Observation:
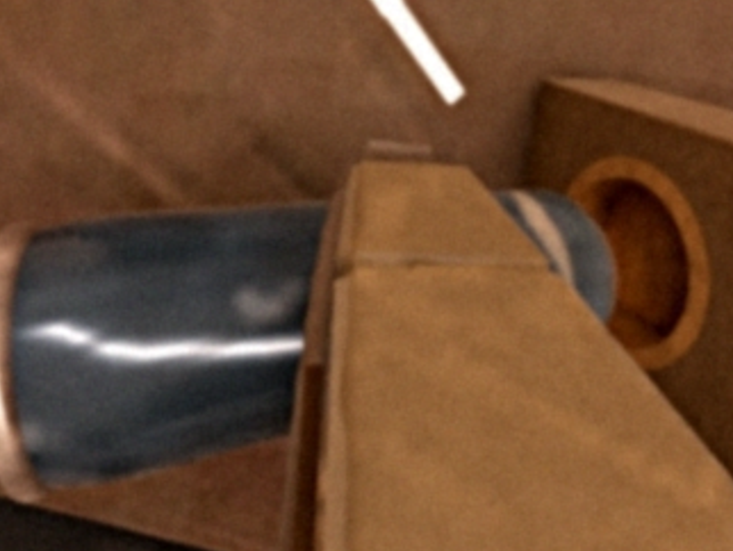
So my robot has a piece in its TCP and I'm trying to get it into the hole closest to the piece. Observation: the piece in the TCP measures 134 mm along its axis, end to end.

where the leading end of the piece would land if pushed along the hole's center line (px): (603, 265)
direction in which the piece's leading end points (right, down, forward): [0.89, -0.08, 0.45]
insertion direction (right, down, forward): [0.93, -0.10, 0.36]
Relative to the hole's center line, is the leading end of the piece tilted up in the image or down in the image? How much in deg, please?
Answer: down, 0.2°
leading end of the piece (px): (568, 270)
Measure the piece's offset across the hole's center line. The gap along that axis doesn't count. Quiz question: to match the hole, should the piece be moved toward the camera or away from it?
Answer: Toward it
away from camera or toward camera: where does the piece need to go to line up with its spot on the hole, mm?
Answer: toward camera, 7 mm
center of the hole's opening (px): (617, 262)
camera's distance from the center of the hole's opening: 16.1 cm
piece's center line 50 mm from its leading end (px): (425, 293)
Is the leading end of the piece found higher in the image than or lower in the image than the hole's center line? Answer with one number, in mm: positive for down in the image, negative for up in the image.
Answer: 0
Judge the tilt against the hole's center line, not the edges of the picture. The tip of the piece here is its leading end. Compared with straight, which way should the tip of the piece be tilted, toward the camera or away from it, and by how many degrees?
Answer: Toward the camera, 5.6°
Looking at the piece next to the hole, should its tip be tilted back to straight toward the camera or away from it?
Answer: Its tip should be tilted back toward the camera.
